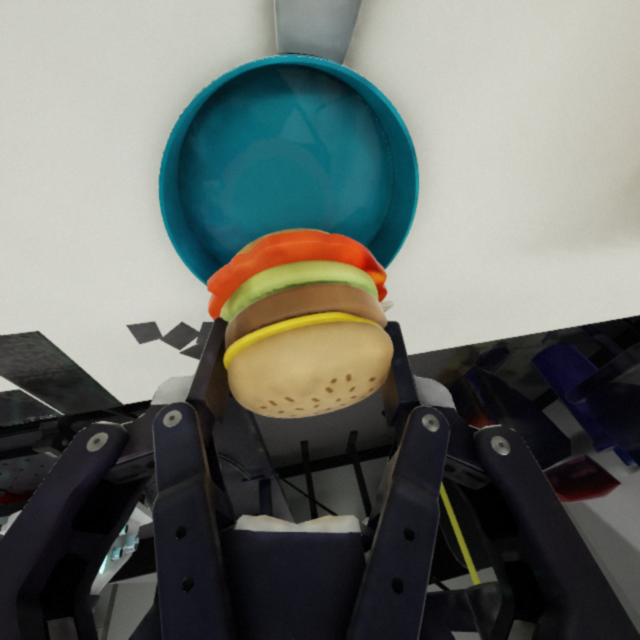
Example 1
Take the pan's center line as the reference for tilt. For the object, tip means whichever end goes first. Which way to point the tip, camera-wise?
Away from the camera.

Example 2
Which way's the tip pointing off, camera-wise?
Toward the camera.

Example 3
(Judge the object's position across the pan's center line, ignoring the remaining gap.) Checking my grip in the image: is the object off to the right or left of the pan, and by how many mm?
Left, 8.3 mm

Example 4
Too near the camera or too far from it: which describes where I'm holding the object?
Too far from it.

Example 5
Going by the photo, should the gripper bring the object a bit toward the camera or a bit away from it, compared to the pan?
A bit toward the camera, 16.8 mm.
